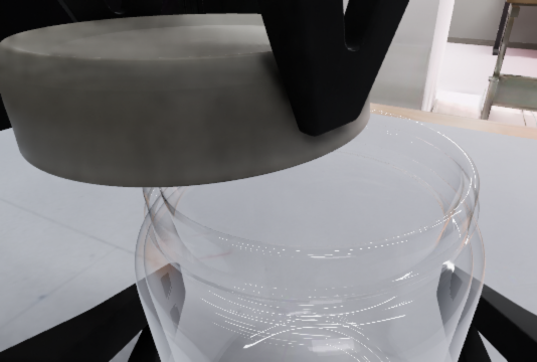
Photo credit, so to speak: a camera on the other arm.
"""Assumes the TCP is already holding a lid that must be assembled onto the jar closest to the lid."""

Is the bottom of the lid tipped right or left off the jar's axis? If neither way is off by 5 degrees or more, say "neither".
neither
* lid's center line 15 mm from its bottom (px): [204, 49]
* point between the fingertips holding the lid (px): [205, 87]
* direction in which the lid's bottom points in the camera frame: [0.00, 0.87, 0.50]
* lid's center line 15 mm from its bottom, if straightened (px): [205, 49]
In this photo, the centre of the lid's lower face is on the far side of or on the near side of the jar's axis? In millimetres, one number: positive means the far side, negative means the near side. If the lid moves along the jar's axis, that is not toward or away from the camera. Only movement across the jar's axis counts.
22.3
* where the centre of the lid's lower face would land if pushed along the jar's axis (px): [214, 119]
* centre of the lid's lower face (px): [213, 108]
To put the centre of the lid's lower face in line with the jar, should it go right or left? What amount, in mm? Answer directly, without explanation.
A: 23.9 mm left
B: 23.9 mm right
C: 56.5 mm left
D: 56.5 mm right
B
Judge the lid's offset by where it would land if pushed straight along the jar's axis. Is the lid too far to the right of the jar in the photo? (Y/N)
N
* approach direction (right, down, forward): [-0.02, 0.87, 0.50]
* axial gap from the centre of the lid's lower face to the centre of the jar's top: 3.2 mm
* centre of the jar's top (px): [313, 148]
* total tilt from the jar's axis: 1.3 degrees
